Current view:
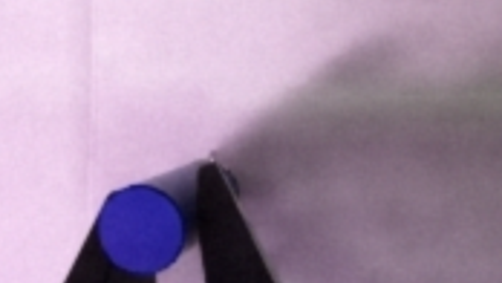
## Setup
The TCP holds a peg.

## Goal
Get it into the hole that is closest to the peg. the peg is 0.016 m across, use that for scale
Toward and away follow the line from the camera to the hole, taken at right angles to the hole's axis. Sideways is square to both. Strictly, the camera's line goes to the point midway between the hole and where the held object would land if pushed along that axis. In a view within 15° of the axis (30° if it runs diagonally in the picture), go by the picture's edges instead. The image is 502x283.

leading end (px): (204, 194)
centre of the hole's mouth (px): (205, 193)
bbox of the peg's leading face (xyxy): [171, 160, 238, 228]
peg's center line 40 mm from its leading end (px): (155, 222)
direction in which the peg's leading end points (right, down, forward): [0.27, -0.08, 0.96]
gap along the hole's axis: 8 mm
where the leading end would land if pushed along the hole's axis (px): (213, 189)
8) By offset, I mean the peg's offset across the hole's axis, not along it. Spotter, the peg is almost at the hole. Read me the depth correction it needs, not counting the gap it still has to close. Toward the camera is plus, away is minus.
-2 mm
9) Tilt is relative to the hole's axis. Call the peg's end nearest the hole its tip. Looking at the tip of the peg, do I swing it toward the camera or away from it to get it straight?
Toward
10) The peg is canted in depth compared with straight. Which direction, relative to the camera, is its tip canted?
Away from the camera
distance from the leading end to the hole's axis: 2 mm
